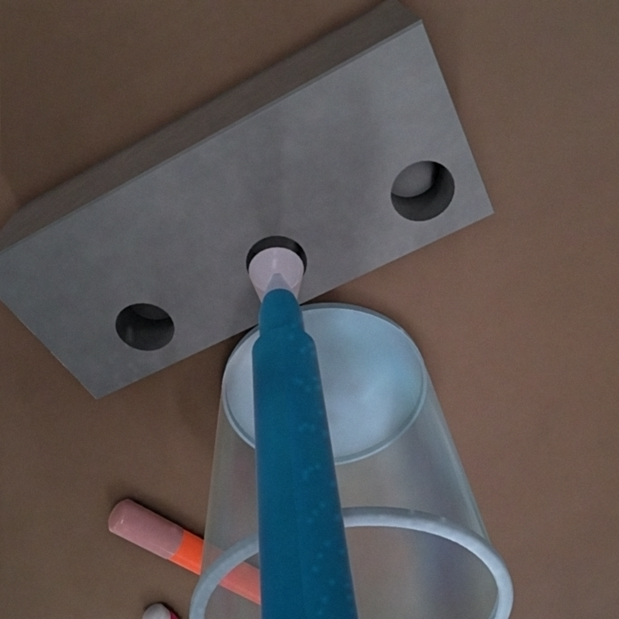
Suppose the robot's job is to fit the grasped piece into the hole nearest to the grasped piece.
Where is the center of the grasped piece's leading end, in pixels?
[275, 266]

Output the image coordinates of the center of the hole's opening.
[276, 263]

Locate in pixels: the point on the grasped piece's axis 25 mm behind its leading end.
[281, 324]

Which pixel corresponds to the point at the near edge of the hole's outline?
[275, 235]

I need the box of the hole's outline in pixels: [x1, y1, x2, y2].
[246, 235, 307, 289]

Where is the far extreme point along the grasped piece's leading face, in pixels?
[276, 287]

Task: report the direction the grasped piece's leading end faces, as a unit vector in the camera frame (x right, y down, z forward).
[-0.10, -0.62, 0.78]

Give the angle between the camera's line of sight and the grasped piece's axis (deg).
34

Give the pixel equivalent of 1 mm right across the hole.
3.6

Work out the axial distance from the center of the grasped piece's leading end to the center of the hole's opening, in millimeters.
2.2

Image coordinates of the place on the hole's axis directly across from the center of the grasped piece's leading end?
[276, 267]

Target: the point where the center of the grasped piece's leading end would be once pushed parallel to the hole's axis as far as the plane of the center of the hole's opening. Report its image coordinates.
[275, 262]

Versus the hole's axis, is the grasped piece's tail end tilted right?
Yes

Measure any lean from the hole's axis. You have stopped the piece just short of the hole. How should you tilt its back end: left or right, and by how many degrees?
Left, 2°

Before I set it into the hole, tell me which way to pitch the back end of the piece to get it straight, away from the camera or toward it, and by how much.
Toward the camera by 5°
